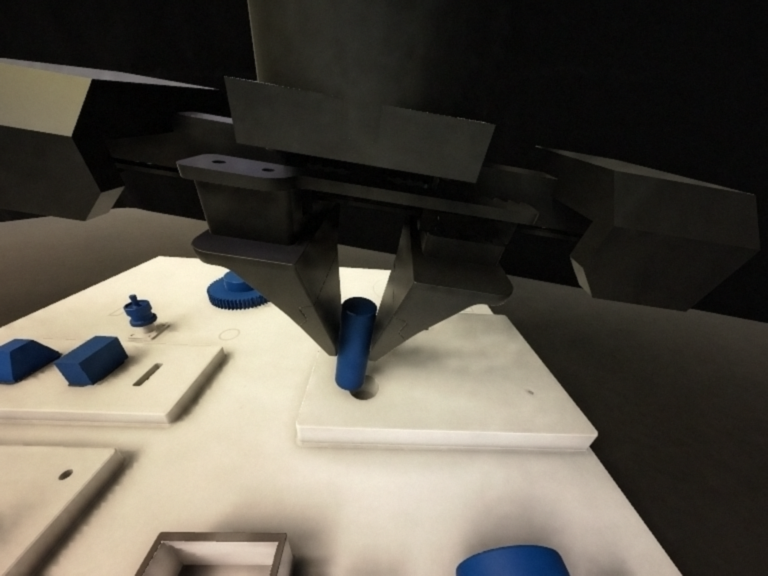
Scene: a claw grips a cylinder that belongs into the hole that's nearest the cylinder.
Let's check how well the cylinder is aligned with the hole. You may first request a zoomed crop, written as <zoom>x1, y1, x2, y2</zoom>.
<zoom>290, 260, 450, 420</zoom>
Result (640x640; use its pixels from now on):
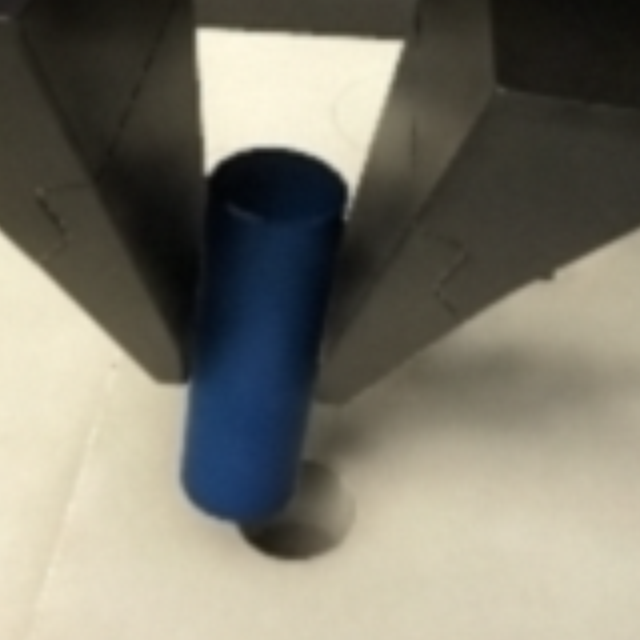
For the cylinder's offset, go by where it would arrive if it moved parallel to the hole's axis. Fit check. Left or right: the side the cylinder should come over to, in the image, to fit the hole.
Right
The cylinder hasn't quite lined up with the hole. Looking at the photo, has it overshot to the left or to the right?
It has overshot to the left.
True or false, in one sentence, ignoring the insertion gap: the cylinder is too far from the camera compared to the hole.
True, it is too far from the camera.
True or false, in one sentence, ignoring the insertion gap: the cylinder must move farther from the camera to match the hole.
False, it must not move farther from the camera.
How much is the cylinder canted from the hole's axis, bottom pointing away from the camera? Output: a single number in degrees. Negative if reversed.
0.6
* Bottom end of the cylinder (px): (239, 475)
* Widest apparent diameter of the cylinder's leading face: 118 px
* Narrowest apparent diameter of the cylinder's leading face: 95 px
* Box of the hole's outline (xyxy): [235, 459, 355, 559]
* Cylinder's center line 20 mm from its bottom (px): (254, 368)
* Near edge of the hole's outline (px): (295, 559)
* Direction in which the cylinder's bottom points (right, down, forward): [-0.16, 0.87, 0.47]
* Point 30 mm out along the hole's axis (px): (303, 340)
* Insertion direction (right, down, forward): [-0.07, 0.88, 0.47]
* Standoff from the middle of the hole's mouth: 3.2 mm
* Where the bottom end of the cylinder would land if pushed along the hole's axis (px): (239, 491)
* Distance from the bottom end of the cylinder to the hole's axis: 8.3 mm
